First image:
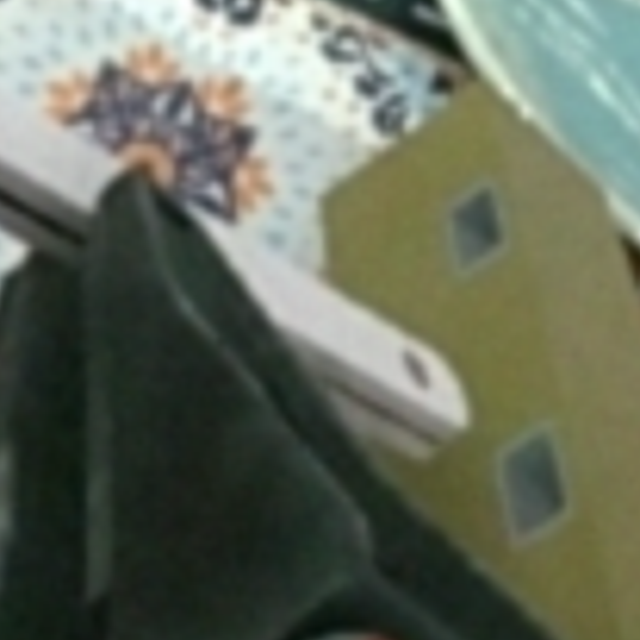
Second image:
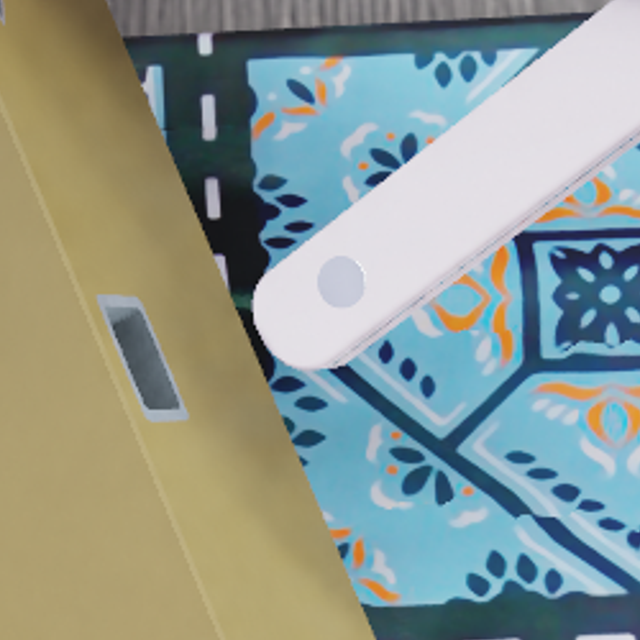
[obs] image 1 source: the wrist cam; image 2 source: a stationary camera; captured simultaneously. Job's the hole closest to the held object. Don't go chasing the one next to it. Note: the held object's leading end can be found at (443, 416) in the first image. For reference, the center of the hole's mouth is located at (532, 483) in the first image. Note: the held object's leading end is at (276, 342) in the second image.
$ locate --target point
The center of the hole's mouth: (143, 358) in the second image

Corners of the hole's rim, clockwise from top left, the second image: (102, 305), (140, 307), (182, 408), (146, 410)
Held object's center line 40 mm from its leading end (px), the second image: (567, 117)
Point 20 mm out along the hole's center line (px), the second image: (292, 277)

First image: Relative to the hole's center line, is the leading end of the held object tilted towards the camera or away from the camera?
Away
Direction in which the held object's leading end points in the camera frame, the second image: [-0.75, 0.54, 0.37]
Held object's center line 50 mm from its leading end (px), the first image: (194, 271)
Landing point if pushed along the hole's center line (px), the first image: (507, 465)

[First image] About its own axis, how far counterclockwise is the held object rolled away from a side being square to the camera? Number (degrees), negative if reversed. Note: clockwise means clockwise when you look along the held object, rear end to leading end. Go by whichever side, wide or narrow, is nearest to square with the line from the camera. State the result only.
-34
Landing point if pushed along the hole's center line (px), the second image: (172, 396)

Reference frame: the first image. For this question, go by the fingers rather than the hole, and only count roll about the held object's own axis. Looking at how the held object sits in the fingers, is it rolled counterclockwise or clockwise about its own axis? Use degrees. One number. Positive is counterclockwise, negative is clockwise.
-4
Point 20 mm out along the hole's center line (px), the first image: (440, 411)

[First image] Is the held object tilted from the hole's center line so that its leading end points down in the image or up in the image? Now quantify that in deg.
Up, 5°

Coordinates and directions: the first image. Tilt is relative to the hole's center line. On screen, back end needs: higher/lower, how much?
Higher, 5°

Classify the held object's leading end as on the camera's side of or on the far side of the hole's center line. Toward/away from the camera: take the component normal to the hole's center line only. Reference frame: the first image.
Far side
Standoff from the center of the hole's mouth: 1.4 cm

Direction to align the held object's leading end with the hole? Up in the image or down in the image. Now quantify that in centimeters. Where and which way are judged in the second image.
Up, 0.5 cm

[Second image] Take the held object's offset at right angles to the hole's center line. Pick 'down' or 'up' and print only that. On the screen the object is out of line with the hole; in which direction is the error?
down

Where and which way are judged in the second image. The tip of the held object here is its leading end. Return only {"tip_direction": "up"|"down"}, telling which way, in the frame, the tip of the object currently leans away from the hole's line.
{"tip_direction": "down"}
